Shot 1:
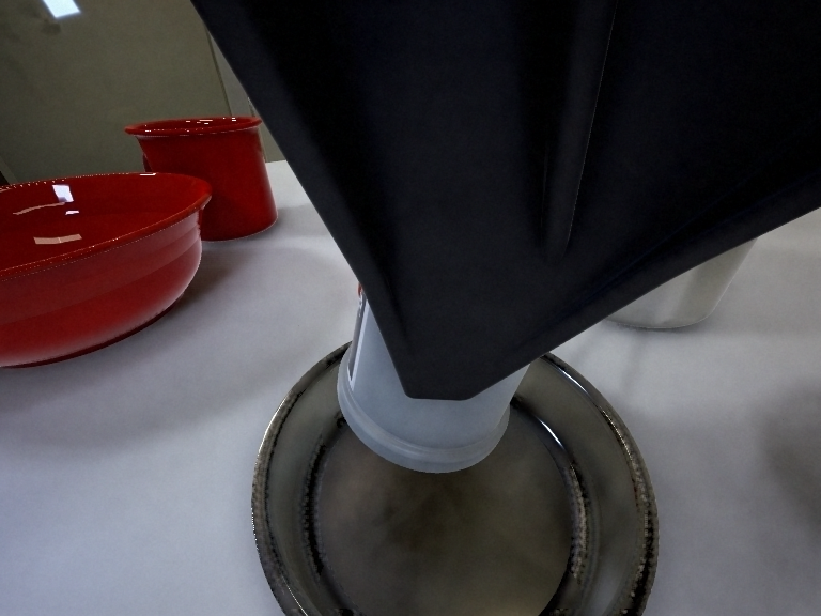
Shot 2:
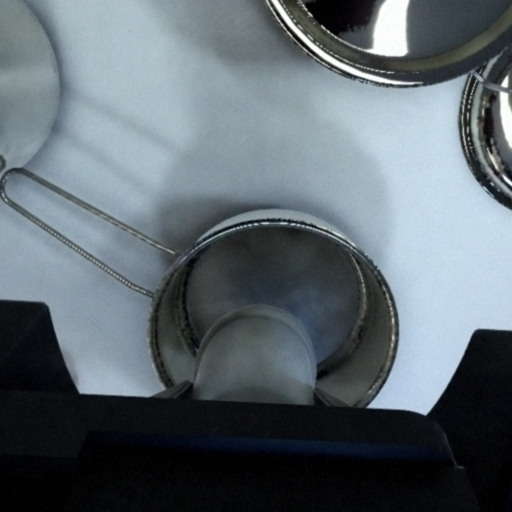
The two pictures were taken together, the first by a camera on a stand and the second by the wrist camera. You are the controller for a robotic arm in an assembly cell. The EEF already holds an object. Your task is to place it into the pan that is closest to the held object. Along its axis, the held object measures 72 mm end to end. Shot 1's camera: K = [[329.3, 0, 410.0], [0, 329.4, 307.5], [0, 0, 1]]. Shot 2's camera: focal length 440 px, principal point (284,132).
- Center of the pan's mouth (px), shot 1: (444,430)
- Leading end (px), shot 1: (421,392)
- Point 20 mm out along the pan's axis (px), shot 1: (448,378)
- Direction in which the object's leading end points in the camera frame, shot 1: [-0.19, 0.78, 0.60]
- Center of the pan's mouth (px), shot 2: (273,337)
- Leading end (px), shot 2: (255,365)
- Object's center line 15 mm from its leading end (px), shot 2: (254,387)
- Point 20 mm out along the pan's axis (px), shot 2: (273,375)
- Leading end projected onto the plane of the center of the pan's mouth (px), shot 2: (256,354)
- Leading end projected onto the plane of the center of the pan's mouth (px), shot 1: (421,407)

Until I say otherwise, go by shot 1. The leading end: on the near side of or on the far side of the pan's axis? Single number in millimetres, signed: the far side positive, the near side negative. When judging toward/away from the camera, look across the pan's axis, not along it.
7.2

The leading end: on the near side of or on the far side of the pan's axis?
Far side

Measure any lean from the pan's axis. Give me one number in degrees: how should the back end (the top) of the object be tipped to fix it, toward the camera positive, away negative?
-2°

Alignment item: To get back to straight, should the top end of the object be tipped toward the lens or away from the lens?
The top end should be tipped 2° away from the lens.

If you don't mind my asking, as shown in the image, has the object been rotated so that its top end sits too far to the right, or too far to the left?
Its top end sits 12° too far to the right.

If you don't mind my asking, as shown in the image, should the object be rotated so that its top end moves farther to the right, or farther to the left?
Its top end should move 12° farther to the left.

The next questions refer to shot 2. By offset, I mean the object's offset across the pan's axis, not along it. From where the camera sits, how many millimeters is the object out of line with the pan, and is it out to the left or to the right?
6.5 mm, to the left
